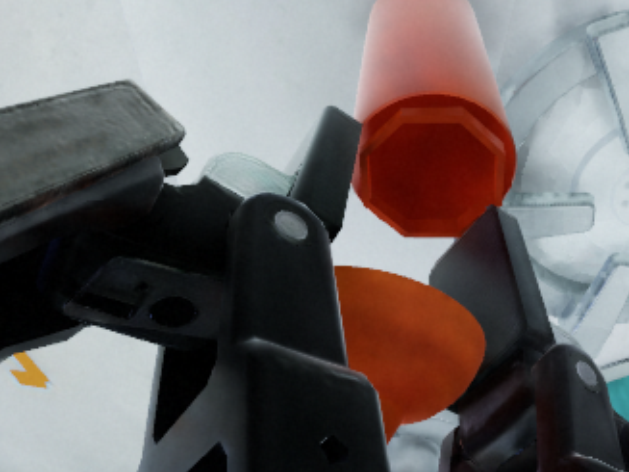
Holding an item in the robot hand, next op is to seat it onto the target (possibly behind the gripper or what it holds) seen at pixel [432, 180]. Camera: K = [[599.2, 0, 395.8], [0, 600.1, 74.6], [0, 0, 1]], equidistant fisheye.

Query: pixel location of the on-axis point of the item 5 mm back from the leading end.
(364, 359)

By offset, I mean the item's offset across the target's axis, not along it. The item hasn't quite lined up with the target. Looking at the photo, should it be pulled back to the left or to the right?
It should be pulled back to the right.

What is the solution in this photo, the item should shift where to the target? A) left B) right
B

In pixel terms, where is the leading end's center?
(371, 333)

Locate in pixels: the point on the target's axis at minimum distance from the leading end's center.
(427, 296)

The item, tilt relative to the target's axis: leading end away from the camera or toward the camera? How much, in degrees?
toward, 11.7°

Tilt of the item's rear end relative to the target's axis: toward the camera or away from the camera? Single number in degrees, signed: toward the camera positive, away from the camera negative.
-11.7

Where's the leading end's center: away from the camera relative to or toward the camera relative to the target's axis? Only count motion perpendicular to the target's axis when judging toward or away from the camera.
away

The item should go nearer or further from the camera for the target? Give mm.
Nearer, 8.9 mm.

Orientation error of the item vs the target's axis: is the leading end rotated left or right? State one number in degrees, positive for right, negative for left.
+5.8

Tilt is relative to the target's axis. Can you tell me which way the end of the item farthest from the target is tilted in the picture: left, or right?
Left

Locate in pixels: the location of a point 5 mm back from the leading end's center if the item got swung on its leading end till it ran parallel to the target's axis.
(368, 356)

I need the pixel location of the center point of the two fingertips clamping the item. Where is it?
(398, 198)

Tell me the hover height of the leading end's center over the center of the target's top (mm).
32.9 mm

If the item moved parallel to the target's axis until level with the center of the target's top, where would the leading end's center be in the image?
(389, 214)
